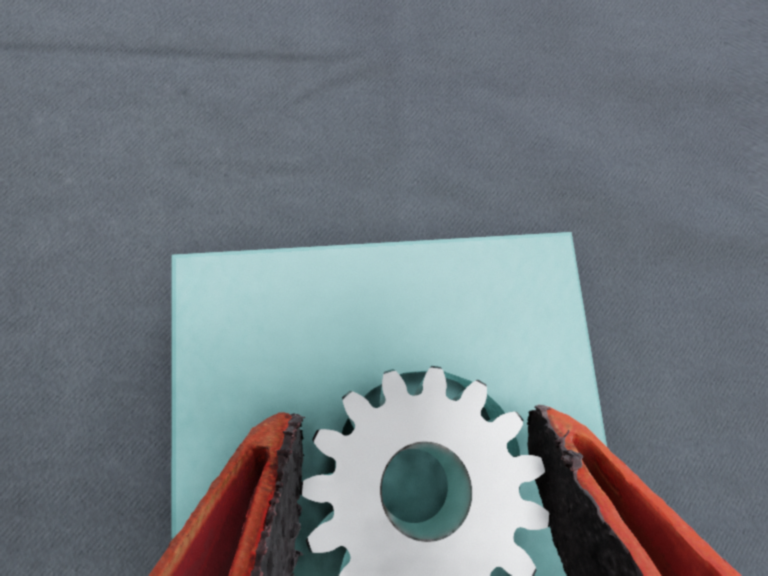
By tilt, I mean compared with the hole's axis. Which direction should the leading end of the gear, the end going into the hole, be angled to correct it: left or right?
left
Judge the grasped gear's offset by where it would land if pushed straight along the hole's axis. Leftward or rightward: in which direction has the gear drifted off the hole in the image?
Leftward
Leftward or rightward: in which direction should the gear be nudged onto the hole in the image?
Rightward
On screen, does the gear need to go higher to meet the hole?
Yes
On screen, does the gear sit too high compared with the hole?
No
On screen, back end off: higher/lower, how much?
Higher, 9°
